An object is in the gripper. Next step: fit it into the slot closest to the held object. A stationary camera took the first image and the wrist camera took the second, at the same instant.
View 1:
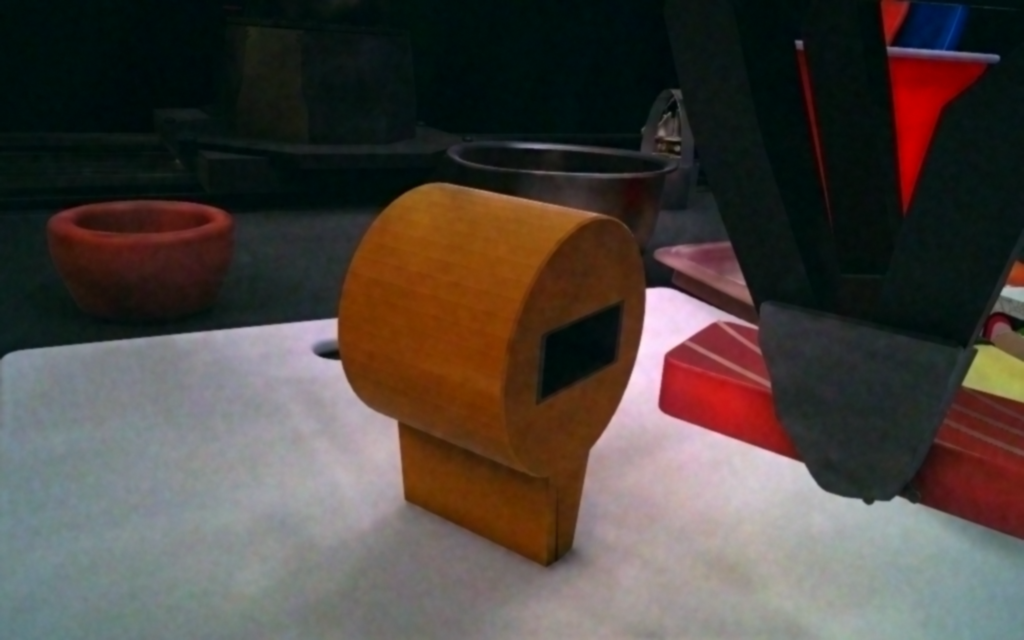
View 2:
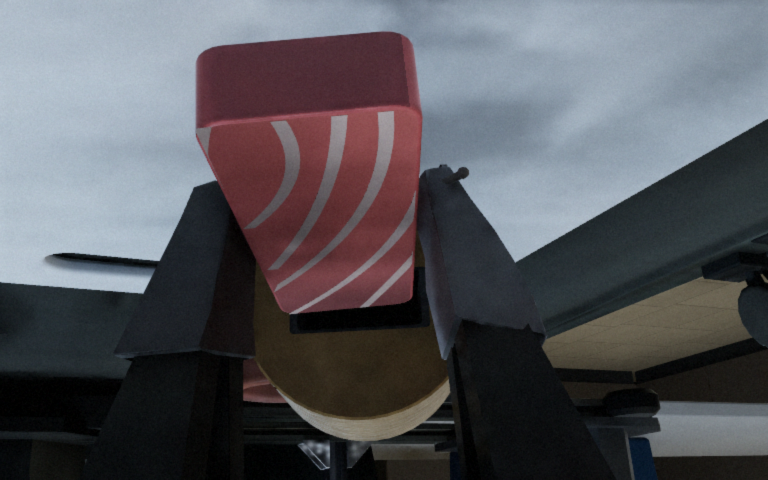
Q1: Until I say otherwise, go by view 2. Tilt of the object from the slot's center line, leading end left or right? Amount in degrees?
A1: 0°
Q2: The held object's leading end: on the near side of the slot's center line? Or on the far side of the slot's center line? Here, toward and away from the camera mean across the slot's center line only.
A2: Near side
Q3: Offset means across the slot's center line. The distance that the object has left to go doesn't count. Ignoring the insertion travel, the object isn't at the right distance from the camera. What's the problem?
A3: It's too close to the camera.
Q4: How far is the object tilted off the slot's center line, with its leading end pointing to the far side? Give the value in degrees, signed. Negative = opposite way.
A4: -1
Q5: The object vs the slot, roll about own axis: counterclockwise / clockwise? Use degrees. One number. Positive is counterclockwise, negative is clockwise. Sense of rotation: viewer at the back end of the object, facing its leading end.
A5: 3
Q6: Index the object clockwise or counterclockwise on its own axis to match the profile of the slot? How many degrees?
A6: 3° clockwise
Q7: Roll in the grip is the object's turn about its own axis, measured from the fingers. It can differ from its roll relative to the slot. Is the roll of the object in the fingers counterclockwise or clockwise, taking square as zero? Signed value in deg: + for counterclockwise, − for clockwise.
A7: 2
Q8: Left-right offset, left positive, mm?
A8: 2.1 mm
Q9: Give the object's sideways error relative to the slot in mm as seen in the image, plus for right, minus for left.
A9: -2.1 mm
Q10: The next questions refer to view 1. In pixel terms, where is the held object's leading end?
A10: (685, 361)
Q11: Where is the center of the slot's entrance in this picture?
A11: (582, 349)
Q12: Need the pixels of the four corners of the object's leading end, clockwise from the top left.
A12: (659, 355), (716, 318), (708, 366), (652, 408)
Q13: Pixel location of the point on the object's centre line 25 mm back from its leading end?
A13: (816, 402)
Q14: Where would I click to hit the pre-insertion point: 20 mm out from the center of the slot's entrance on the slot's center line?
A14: (672, 376)
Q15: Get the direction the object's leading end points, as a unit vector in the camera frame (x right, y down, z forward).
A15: [-0.81, -0.26, 0.53]
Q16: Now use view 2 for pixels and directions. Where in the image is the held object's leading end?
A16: (345, 284)
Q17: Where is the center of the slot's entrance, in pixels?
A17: (358, 299)
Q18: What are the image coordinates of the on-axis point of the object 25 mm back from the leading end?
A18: (336, 239)
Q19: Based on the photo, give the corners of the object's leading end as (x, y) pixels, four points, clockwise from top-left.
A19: (284, 266), (403, 255), (408, 304), (286, 315)
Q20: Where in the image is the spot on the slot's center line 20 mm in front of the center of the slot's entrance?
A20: (354, 272)
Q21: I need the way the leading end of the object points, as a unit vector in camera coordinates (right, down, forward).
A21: [0.02, 0.37, 0.93]
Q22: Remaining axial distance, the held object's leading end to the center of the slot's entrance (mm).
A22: 21.6 mm
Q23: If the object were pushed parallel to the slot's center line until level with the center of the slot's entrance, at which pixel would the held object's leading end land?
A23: (352, 313)
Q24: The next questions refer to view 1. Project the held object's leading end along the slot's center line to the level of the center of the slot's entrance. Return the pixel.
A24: (588, 333)
